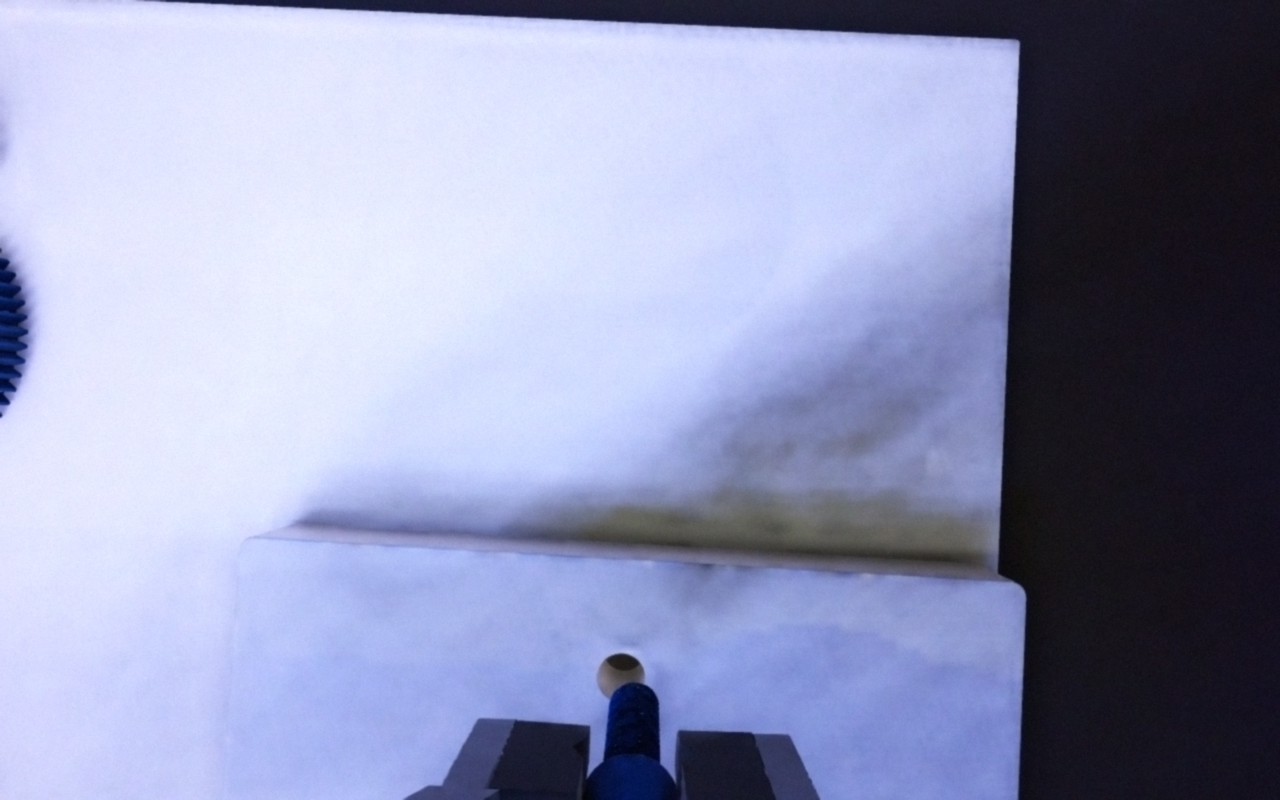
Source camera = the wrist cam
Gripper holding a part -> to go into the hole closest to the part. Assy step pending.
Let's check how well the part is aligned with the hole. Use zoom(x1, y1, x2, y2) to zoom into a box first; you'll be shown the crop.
zoom(520, 560, 760, 800)
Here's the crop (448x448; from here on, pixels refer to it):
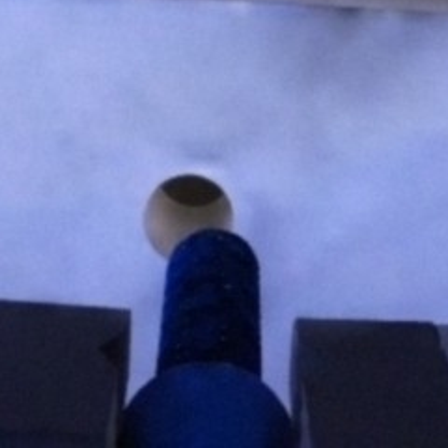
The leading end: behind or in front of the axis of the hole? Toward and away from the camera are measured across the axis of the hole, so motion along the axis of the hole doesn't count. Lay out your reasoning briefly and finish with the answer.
Leading end at (212, 268), hole at (189, 219)
Gap along the axis ≈ 15.3 mm
Pushed straight in, it lands at (216, 195)
Its miss has a component of 26.5 px toward the viewer
Scale that way ≈ 9.99 px/mm
Offset = 26.5 / 9.99 = 2.7 mm
=> In front
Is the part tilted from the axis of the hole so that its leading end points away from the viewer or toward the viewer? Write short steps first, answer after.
If it were straight, the part would be seen about 25° from end-on
It's seen about 33° from end-on
Its back end leans 33 - 25 = 8° away from the viewer, so its leading end points toward the viewer
=> Toward
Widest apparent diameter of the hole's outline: 89 px
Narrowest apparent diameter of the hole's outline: 87 px
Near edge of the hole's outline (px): (192, 175)
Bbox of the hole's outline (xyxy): [144, 175, 232, 264]
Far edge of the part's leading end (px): (209, 311)
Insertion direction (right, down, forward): [0.02, 0.02, 1.00]
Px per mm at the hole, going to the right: 9.9
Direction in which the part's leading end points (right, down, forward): [0.01, -0.11, 0.99]
